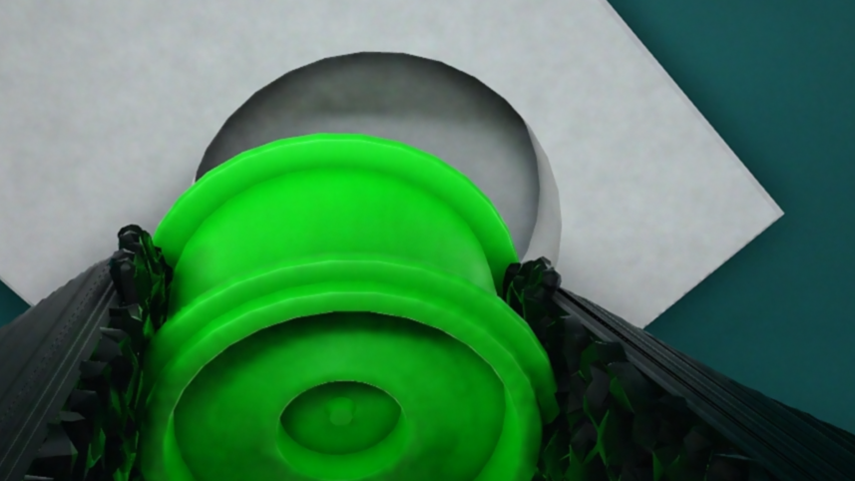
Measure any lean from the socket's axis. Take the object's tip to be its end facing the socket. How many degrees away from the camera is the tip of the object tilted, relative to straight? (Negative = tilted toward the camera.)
-13°

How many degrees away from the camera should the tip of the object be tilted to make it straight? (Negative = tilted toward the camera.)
13°

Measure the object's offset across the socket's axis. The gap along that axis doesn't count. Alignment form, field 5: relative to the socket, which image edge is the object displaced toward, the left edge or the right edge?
Left edge
